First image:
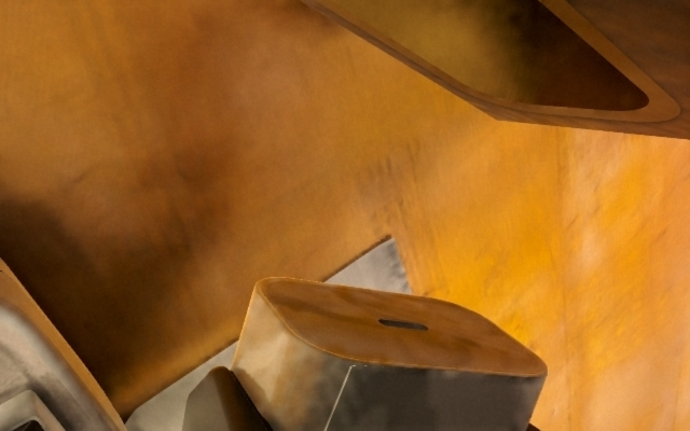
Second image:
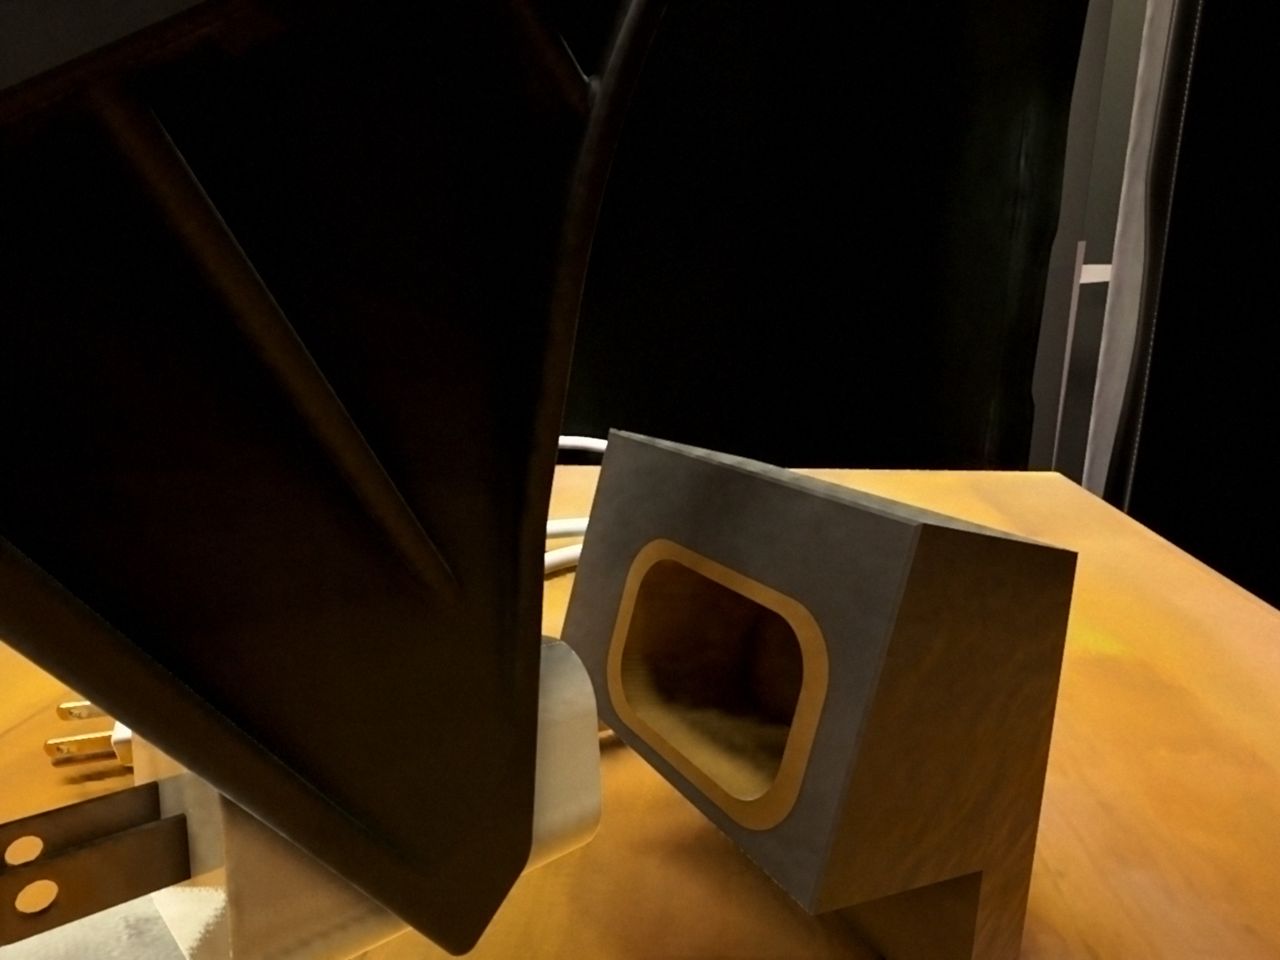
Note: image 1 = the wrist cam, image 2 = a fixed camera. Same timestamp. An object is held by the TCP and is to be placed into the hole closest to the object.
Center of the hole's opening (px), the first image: (489, 48)
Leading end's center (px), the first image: (403, 324)
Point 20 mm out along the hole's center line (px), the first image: (446, 190)
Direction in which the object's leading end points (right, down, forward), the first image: [0.29, -0.94, -0.20]
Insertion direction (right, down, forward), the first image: [0.30, -0.95, 0.04]
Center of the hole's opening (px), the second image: (699, 668)
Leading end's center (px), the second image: (506, 719)
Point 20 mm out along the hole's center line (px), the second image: (605, 667)
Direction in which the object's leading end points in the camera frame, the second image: [0.73, -0.06, 0.68]
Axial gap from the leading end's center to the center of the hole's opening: 39.3 mm
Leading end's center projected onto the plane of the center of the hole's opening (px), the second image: (713, 711)
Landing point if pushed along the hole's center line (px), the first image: (483, 65)
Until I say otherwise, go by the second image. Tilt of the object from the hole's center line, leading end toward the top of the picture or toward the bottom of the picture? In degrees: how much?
13° up
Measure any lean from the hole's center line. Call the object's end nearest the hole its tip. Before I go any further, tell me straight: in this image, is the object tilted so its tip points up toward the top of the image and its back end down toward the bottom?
Yes
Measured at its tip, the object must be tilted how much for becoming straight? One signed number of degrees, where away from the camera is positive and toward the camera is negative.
-5°
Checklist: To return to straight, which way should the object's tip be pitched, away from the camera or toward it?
The tip should be pitched 5° toward the camera.
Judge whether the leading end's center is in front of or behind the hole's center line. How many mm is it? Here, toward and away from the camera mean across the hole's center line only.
3.3 mm in front
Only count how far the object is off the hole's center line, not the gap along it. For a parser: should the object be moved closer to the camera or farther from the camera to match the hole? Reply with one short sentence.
It should be moved farther from the camera.
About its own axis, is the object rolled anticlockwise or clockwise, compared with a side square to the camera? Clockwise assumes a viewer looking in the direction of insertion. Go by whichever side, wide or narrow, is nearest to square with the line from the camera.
Clockwise
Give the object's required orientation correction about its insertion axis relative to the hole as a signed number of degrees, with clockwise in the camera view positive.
14°
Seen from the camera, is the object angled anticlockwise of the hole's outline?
Yes
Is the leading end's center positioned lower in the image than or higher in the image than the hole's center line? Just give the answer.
Lower
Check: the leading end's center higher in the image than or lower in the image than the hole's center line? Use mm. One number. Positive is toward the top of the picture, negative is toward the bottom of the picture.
-7.4
